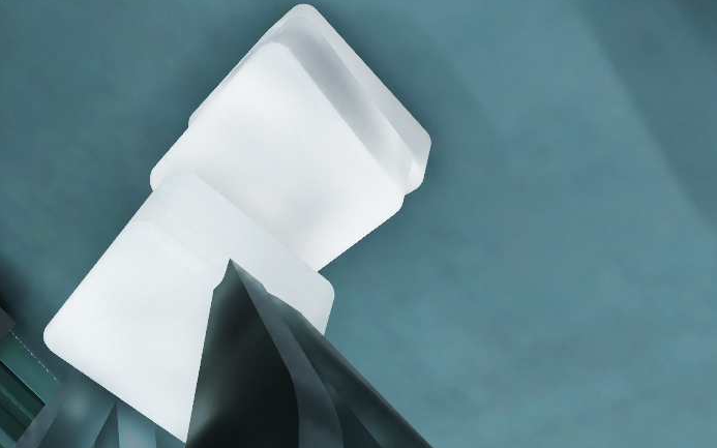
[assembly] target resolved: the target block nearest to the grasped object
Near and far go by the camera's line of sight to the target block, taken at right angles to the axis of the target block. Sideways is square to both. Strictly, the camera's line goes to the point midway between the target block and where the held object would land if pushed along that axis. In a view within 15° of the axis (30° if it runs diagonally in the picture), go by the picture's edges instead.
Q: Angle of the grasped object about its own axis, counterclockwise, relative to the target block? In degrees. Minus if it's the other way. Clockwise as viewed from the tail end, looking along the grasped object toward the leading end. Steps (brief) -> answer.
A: Across its leading end, its midline runs from [125, 225] to [281, 344]
Matched to the target block, that would run from [130, 219] to [275, 349]
So it's rolled about 6° counterclockwise
So: 6
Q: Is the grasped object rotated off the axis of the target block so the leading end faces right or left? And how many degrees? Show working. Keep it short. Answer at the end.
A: Leading end at [205, 286]
20 mm back along its center line: [173, 345]
If it were straight, that would be at [170, 341]
The difference has a component of 4.6 px right
At about 5.4 px/mm, that's 4.6 / 5.4 = 0.9 mm
Its tail end leans asin(0.9 / 20) = 3° that way, so its leading end points left
So: left, 3°
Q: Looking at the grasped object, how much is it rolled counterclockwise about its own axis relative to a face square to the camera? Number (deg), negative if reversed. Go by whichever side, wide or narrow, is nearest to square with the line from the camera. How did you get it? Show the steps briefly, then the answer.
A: Across its leading end, its midline runs from [125, 225] to [281, 344]
Square to the camera, that would run from [117, 239] to [291, 332]
So it's rolled about 12° clockwise
So: -12
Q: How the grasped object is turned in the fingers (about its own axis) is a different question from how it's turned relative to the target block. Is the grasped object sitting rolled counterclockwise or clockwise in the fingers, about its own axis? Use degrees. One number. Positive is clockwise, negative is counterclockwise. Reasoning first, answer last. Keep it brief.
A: Across its leading end, its midline runs from [125, 225] to [281, 344]
Square in the fingers, that would run from [136, 213] to [268, 353]
So it's rolled about 11° counterclockwise
So: -11
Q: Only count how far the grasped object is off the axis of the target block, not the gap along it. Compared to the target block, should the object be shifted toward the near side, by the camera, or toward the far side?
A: Toward the near side, 23.0 mm.
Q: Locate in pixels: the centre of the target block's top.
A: [269, 189]
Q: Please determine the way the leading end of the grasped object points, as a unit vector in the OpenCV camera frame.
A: [0.27, -0.59, 0.76]
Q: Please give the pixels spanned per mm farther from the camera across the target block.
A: 4.6
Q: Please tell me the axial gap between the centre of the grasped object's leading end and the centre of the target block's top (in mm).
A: 7.0 mm
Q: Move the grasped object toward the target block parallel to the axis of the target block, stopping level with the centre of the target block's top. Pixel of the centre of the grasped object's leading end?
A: [215, 269]
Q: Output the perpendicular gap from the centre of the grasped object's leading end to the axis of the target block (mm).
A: 23.0 mm
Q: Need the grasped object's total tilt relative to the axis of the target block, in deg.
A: 3°
